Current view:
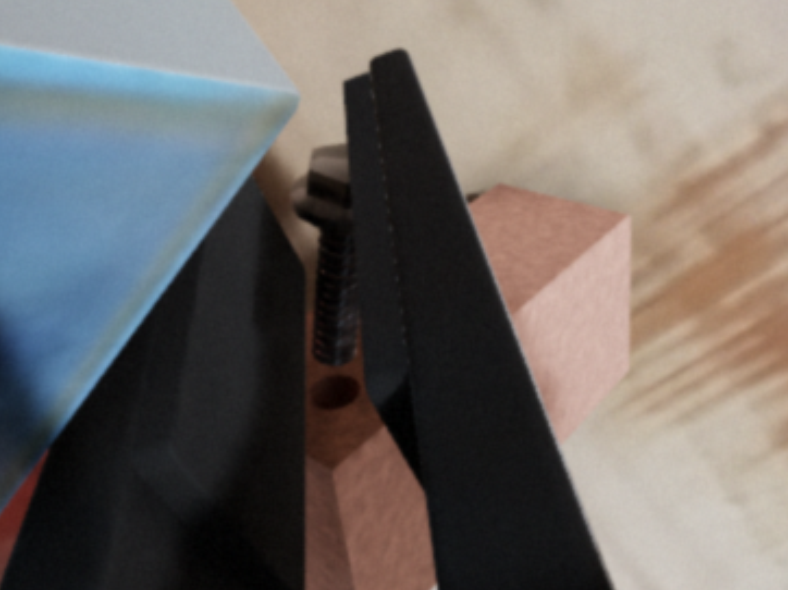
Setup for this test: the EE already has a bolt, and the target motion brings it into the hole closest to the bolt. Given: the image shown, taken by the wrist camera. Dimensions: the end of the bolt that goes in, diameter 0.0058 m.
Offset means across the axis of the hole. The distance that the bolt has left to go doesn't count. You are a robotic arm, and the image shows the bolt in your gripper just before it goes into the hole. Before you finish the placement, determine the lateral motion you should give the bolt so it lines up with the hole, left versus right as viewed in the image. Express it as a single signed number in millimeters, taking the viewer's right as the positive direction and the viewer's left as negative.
-1 mm
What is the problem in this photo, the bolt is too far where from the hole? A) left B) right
B
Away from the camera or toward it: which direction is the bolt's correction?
Toward the camera.
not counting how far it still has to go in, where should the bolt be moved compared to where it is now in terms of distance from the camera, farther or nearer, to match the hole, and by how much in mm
nearer, 4 mm
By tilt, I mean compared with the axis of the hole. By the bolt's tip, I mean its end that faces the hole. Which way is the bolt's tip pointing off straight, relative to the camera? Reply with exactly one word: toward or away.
away
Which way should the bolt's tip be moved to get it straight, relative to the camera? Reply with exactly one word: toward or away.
toward
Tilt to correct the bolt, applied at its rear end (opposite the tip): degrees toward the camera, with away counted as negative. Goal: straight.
-6°
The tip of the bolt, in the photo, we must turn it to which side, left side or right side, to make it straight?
right
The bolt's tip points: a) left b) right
a
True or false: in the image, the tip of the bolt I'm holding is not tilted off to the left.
False
